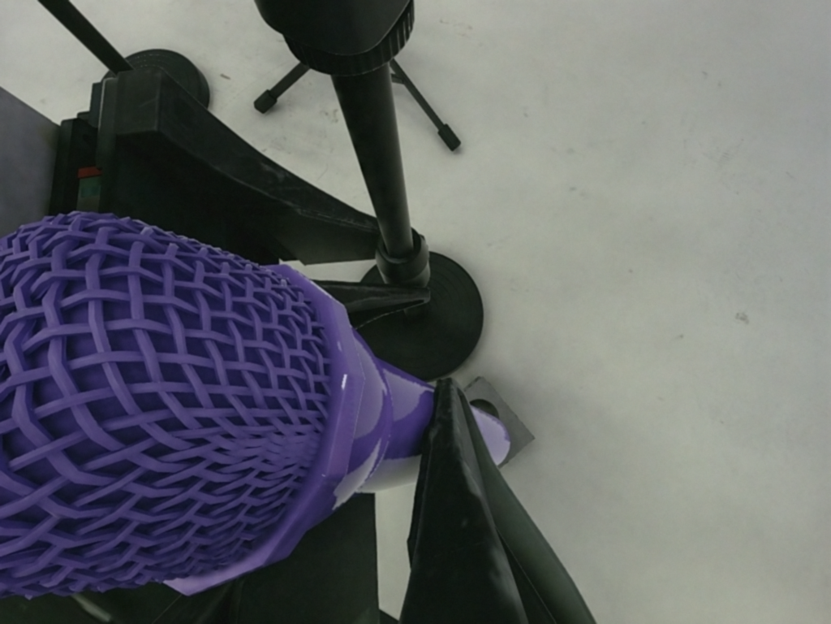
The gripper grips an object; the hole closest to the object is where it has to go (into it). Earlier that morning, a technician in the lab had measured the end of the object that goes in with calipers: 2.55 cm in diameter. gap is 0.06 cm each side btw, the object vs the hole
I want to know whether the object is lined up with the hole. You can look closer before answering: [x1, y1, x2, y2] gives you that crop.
[430, 380, 560, 510]
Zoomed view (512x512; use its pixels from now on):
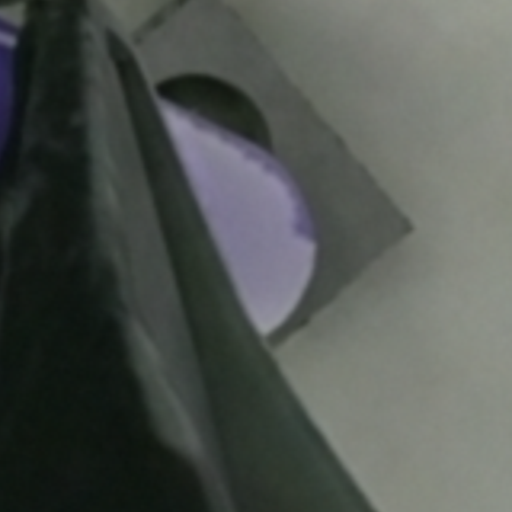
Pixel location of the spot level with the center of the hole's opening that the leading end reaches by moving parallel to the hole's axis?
[228, 230]
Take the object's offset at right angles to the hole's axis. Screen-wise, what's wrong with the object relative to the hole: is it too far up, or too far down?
It's too far down on the screen.
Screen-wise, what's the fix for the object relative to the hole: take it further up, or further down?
Take it further up on the screen.
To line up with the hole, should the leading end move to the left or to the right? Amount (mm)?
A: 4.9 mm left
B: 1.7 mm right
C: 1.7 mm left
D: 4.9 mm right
A
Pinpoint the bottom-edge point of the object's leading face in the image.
[240, 322]
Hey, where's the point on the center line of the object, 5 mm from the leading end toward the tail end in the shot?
[232, 240]
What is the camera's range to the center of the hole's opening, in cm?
26.1 cm
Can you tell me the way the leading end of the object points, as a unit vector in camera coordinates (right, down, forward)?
[0.40, 0.35, 0.85]
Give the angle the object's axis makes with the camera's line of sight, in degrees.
12 deg
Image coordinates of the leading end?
[239, 241]
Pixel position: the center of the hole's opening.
[197, 150]
